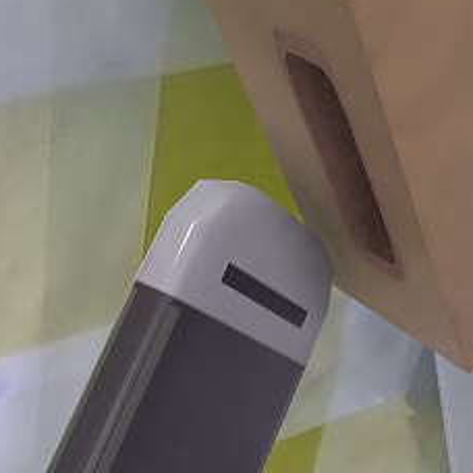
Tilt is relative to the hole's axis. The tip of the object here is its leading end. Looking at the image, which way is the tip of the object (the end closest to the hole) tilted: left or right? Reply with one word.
left

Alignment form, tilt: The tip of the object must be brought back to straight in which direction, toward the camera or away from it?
The tip must be brought back 8° away from the camera.

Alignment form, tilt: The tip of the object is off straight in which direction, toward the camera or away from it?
The tip is off straight by 8° toward the camera.

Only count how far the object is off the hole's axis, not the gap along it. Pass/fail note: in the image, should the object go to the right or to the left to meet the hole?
To the right

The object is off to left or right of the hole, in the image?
Left

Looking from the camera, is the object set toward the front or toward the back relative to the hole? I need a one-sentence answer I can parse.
It is set toward the back.
